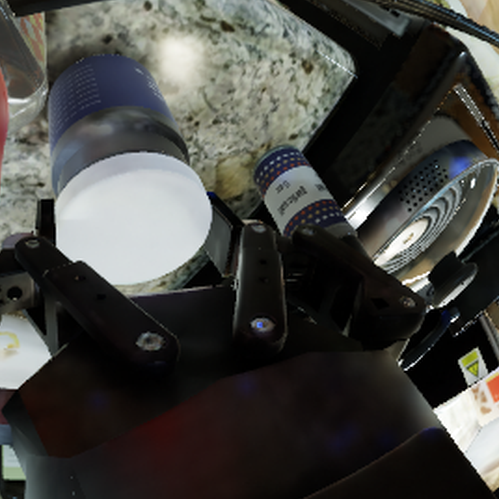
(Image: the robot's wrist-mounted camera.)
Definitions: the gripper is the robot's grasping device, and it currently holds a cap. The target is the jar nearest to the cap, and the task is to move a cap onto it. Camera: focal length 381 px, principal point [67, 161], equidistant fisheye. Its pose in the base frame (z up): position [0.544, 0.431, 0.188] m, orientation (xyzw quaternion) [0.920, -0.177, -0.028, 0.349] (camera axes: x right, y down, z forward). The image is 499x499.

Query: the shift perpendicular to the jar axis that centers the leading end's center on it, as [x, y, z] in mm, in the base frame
[0.6, 3.6, 0.0]

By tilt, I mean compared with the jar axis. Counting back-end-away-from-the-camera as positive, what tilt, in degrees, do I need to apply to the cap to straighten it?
7 degrees

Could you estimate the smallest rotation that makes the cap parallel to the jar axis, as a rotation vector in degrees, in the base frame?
[7, 0, 0]

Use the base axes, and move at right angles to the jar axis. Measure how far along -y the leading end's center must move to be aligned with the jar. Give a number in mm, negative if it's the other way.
-4

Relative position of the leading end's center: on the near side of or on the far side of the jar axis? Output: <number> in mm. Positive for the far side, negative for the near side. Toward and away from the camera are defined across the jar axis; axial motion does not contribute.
4

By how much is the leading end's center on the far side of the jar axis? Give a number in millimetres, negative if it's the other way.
4
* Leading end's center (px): [130, 217]
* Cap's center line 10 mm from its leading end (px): [134, 234]
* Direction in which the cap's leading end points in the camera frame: [-0.03, -0.57, 0.82]
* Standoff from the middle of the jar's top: 5 mm
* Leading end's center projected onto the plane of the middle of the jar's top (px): [128, 207]
